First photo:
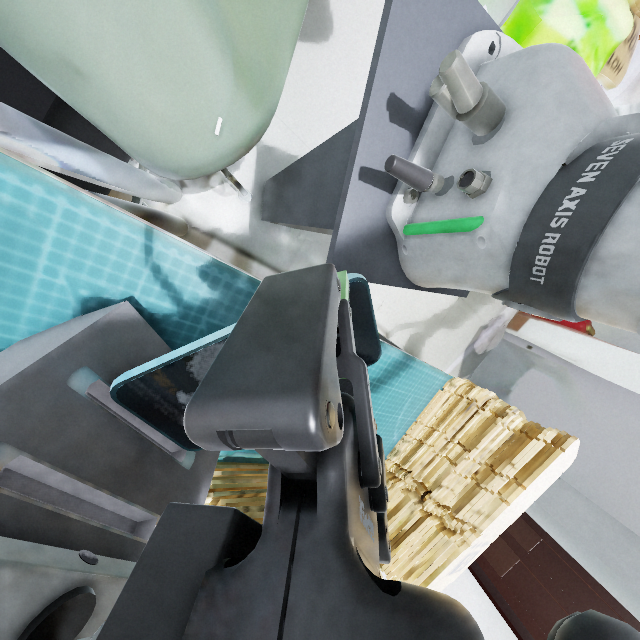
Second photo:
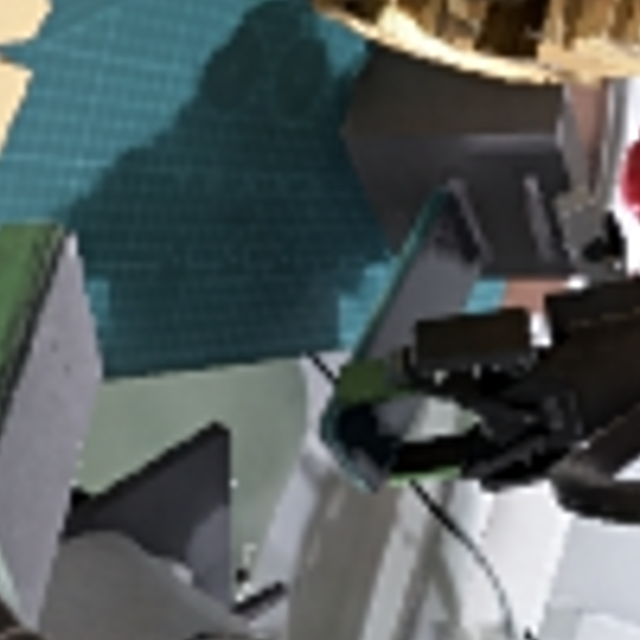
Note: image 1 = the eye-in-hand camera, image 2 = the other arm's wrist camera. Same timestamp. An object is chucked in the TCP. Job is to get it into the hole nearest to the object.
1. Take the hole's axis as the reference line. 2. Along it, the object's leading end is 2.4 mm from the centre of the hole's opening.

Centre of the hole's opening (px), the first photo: (145, 426)
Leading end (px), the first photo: (153, 423)
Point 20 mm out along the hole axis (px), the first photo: (172, 418)
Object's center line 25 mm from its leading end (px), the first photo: (189, 405)
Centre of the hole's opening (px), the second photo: (470, 220)
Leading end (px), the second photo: (464, 221)
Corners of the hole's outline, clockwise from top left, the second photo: (445, 177), (462, 177), (493, 260), (476, 260)
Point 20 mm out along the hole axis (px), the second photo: (465, 248)
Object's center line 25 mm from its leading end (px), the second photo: (447, 255)
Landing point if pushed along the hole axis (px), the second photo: (464, 218)
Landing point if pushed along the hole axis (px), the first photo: (150, 424)

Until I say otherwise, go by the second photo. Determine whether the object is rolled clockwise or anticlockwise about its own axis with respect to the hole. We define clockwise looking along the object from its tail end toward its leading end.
Anticlockwise

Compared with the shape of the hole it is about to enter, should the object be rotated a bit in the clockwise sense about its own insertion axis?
Yes

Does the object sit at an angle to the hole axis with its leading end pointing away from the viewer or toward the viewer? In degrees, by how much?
5° toward

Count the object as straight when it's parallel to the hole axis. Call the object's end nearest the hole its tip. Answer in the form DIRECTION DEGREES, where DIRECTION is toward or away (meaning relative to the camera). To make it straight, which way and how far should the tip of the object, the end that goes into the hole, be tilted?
away 5

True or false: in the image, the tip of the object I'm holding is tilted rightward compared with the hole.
True

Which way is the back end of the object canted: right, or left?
It's canted left.

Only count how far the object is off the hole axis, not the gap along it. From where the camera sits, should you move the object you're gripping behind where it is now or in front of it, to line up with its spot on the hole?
Behind

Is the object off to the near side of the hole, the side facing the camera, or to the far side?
near

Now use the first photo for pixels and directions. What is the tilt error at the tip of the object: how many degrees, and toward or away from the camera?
9° toward the camera

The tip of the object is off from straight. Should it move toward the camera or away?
away
